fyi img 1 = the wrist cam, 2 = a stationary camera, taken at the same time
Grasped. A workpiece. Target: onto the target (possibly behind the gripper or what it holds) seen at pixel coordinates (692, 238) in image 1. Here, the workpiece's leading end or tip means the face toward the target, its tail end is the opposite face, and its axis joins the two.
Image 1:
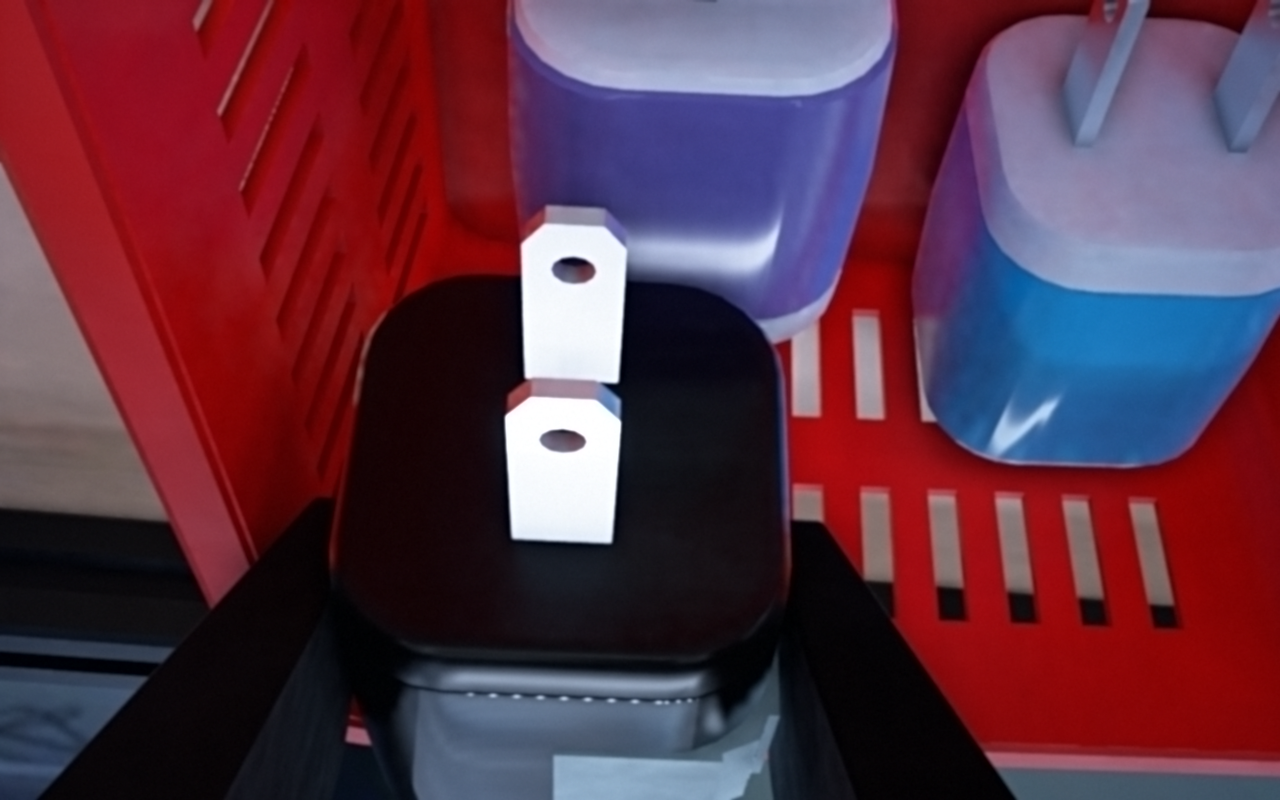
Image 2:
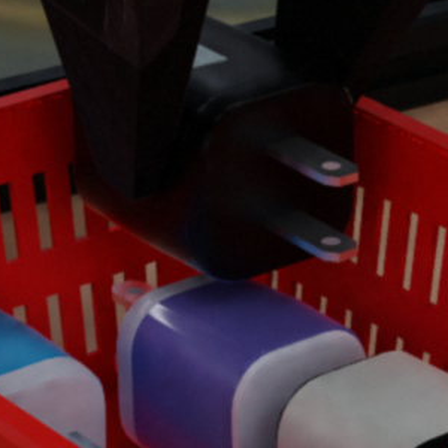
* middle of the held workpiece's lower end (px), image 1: [575, 402]
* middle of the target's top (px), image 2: [239, 306]
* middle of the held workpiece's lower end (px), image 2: [212, 236]
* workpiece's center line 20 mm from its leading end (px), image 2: [211, 122]
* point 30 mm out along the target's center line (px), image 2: [236, 130]
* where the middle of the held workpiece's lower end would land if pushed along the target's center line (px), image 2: [212, 253]
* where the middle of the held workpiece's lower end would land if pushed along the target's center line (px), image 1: [577, 372]
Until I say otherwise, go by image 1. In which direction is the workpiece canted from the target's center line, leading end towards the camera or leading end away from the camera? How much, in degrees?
away, 1 degree
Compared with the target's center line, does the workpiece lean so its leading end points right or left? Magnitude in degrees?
0 degrees
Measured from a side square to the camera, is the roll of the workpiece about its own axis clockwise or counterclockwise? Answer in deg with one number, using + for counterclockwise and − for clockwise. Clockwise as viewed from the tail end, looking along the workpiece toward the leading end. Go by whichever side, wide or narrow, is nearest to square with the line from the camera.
1
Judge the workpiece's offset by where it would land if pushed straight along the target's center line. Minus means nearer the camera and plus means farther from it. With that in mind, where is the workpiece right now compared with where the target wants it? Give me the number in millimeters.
+18.5 mm
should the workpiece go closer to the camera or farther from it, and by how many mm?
closer to the camera, 18.5 mm
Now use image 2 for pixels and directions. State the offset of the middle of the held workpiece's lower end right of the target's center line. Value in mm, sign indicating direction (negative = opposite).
-4.2
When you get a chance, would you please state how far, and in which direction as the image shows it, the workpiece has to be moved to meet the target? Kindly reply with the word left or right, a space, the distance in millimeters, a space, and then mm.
right 4.2 mm
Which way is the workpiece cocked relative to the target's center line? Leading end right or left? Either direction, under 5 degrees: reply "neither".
neither
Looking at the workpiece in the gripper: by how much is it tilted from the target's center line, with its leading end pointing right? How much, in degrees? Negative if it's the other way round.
-1
